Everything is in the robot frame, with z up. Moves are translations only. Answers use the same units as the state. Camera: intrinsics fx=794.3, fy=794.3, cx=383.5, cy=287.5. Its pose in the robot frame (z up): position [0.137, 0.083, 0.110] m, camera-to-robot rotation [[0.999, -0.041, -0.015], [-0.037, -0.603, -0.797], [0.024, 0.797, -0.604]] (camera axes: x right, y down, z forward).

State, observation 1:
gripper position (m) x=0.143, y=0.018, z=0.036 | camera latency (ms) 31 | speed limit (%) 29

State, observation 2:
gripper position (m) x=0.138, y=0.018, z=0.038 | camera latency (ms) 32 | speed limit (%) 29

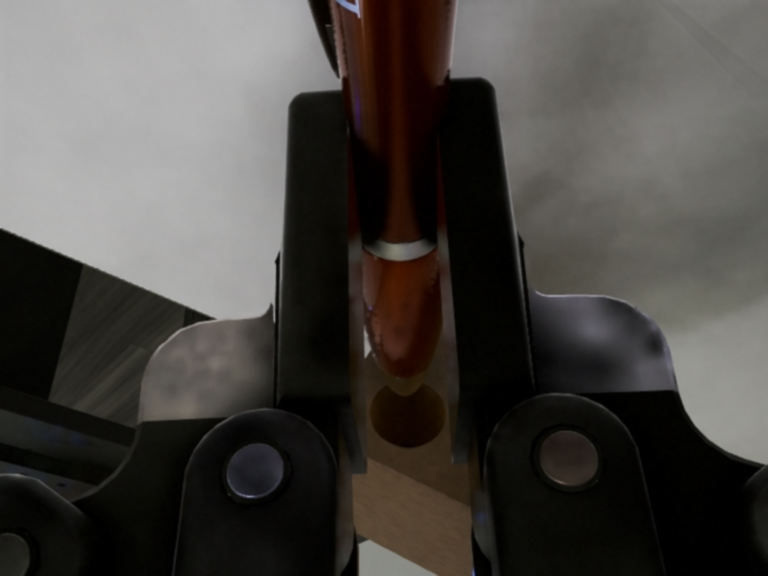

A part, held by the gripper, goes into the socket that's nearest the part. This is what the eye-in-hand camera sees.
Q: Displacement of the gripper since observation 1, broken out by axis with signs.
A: x=-0.005, y=0.000, z=0.002

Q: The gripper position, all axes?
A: x=0.138, y=0.018, z=0.038
